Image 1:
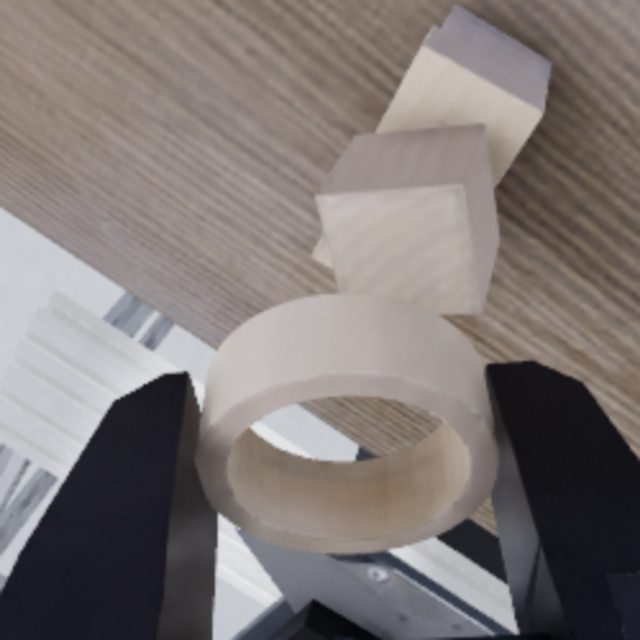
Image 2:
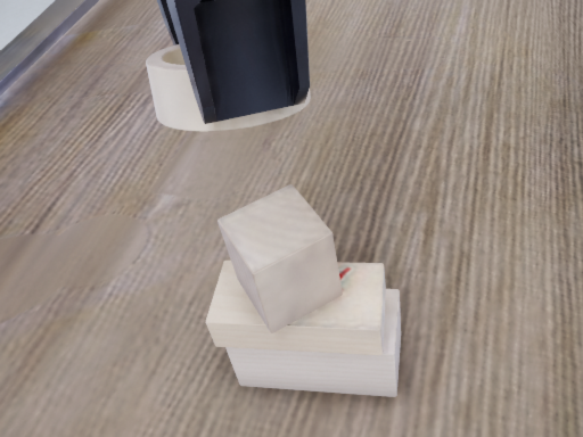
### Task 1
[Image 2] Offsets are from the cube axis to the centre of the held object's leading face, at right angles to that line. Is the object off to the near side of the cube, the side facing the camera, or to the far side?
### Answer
far

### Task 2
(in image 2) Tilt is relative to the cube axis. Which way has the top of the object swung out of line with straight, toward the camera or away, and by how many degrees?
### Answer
Away from the camera, 17°

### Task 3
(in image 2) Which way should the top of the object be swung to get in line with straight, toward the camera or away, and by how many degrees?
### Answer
Toward the camera, 17°

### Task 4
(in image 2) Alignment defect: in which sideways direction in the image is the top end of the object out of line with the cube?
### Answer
Right

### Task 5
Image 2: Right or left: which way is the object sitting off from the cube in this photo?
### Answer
left

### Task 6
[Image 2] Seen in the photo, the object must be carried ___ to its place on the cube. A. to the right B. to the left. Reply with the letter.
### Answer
A
